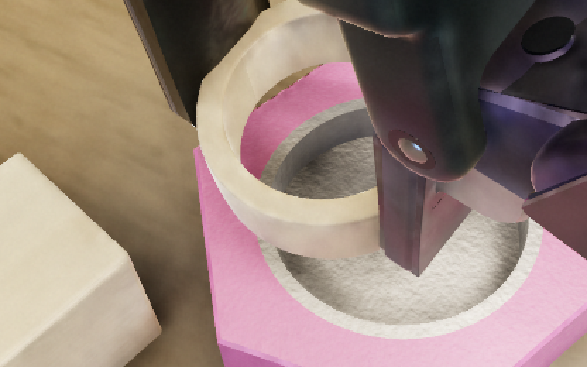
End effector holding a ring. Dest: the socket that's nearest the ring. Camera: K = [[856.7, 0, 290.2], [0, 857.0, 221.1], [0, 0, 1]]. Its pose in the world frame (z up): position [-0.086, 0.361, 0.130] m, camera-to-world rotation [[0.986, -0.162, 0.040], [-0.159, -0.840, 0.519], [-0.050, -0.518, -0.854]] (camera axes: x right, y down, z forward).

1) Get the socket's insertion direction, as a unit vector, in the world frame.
[0.00, 0.00, -1.00]

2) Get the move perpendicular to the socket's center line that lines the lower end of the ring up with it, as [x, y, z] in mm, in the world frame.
[8.5, -10.5, 0.0]

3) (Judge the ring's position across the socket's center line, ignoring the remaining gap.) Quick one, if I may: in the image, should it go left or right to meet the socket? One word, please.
right

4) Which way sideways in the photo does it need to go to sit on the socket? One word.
right

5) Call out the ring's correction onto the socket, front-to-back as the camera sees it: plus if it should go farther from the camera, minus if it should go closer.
-8 mm

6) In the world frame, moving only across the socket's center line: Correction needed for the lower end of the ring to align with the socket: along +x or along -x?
+x

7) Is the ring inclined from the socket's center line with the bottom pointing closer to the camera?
No

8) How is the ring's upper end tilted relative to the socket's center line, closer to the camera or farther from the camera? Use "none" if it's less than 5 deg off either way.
Closer
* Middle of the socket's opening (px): (397, 206)
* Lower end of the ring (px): (335, 145)
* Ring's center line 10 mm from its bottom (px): (329, 116)
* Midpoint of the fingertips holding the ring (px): (328, 144)
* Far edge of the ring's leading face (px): (339, 42)
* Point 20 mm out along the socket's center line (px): (404, 133)
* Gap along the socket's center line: 5 mm
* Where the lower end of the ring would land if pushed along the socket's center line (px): (335, 163)
